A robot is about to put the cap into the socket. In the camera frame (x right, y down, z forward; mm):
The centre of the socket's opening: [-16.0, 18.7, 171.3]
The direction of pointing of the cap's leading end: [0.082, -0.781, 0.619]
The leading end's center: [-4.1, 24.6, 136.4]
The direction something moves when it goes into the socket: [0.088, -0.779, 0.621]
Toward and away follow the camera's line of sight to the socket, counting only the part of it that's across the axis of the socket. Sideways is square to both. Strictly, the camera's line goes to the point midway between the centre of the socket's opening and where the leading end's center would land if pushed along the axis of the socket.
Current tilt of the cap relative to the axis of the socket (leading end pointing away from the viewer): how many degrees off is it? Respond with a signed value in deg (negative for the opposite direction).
0

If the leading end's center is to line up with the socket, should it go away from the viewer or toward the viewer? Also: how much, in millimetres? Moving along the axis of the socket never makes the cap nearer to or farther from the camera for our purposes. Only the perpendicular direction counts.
25.2 mm away

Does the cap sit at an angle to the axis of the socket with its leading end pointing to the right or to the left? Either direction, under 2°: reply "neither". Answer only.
neither

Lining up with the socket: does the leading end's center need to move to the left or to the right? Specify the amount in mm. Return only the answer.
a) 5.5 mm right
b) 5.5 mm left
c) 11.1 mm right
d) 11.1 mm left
d
